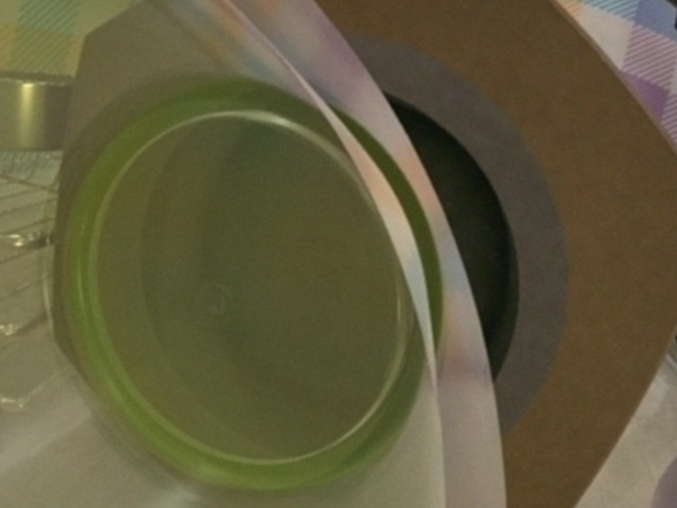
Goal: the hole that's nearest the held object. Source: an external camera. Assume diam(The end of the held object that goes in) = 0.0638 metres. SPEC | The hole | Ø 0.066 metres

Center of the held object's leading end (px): [229, 297]
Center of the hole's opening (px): [305, 292]
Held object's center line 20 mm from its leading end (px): [138, 341]
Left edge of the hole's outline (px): [141, 282]
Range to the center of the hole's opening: 7.5 cm
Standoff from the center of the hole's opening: 12.4 mm
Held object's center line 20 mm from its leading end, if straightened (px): [139, 352]
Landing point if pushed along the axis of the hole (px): [265, 275]

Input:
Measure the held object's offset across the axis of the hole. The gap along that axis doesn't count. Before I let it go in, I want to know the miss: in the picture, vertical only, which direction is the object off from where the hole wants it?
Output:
Up

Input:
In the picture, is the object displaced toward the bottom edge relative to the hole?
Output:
No

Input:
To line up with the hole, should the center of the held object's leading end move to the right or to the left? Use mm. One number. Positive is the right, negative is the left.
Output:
6.7

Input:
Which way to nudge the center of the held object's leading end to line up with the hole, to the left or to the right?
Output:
Right

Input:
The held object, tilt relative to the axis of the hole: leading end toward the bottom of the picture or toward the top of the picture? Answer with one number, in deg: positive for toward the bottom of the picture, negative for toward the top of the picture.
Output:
4

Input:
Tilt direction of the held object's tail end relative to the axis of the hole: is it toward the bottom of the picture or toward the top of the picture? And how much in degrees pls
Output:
Up, 4 degrees
